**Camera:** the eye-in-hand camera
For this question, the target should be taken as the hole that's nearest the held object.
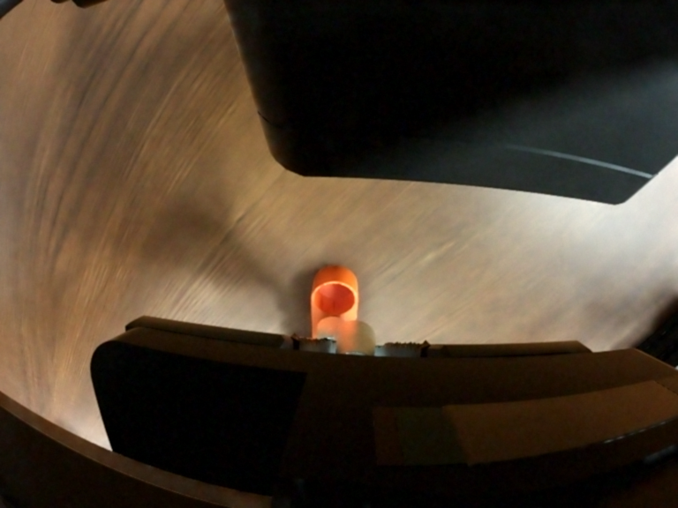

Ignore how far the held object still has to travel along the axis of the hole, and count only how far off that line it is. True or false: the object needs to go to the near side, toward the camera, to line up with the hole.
True
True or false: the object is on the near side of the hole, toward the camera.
False
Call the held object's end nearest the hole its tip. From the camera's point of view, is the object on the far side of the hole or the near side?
The far side
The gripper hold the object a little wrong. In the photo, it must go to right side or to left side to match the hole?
Left side
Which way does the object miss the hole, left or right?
right
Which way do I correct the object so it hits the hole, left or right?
left
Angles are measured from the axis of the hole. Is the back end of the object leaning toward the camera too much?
Yes
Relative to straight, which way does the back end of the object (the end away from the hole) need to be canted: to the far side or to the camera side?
Far side
